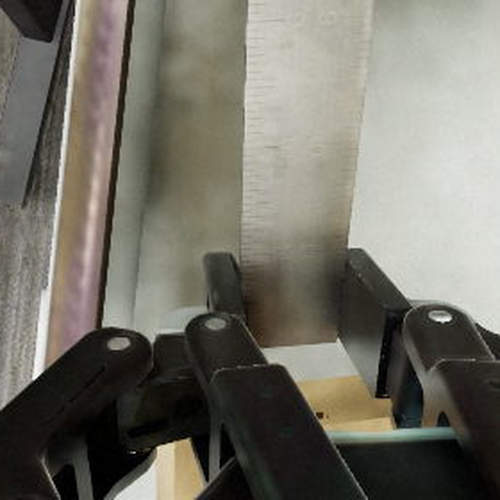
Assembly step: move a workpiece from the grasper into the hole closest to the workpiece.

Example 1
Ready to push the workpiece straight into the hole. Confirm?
Not yet. Tilt the workpiece's tail end 5° to the far side, pivoting on its leading end. Turn it 6° counterclockwise, as seen from its tail end. Move the workpiece 11 mm to the far side. Then push it straight in.
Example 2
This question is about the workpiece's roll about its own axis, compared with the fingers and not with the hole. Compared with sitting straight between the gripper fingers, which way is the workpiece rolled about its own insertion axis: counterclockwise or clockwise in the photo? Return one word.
counterclockwise
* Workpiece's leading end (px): (286, 345)
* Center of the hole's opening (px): (281, 420)
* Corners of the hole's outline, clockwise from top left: (232, 423), (324, 411), (329, 418), (236, 429)
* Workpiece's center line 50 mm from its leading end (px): (300, 152)
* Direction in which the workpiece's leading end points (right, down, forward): [0.04, 0.89, 0.46]
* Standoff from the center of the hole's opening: 30 mm
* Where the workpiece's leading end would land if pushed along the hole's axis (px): (278, 442)
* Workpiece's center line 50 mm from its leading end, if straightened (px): (303, 148)
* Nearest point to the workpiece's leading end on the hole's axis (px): (289, 327)
